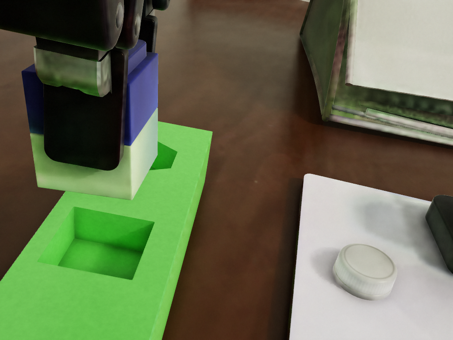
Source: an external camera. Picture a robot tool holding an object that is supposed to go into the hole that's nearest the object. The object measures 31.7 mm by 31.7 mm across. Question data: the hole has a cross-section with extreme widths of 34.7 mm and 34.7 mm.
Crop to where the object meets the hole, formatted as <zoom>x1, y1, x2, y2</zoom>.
<zoom>0, 120, 220, 340</zoom>
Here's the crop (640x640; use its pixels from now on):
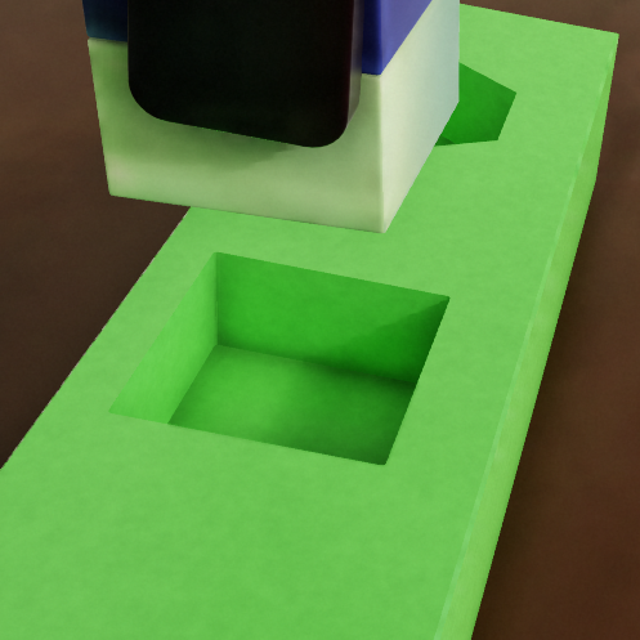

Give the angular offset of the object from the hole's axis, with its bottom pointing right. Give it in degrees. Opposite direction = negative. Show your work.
Bottom at (296, 146)
10 mm back along its center line: (292, 72)
If it were straight, that would be at (298, 74)
The difference has a component of 6.5 px left
At about 8.86 px/mm, that's 6.5 / 8.86 = 0.7 mm
Its tail end leans asin(0.7 / 10) = 4° that way, so its bottom points right
So: 4

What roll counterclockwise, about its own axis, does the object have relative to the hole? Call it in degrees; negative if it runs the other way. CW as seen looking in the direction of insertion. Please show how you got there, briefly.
Across its bottom, its midline runs from (170, 128) to (425, 164)
Matched to the hole, that would run from (168, 130) to (426, 161)
So it's rolled about 2° clockwise
So: -2

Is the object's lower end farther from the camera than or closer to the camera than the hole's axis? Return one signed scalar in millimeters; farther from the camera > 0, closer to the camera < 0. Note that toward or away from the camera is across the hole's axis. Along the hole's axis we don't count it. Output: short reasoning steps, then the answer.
Bottom at (296, 146), hole at (292, 349)
Gap along the axis ≈ 32.5 mm
Pushed straight in, it lands at (291, 353)
Its miss has a component of 3.6 px closer to the camera
Scale that way ≈ 4.96 px/mm
Offset = 3.6 / 4.96 = 0.7 mm
So: -0.7

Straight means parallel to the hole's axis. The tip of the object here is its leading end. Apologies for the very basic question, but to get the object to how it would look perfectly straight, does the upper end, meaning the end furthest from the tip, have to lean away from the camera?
No

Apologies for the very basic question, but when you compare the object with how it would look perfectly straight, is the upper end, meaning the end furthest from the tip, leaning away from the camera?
Yes

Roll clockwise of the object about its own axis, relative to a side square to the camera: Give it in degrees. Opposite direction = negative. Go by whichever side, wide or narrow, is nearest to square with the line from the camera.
22

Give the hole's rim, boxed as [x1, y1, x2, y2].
[107, 251, 451, 466]

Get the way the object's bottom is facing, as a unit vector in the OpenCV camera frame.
[-0.08, 0.86, 0.50]

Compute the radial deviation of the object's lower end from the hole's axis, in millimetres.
0.7
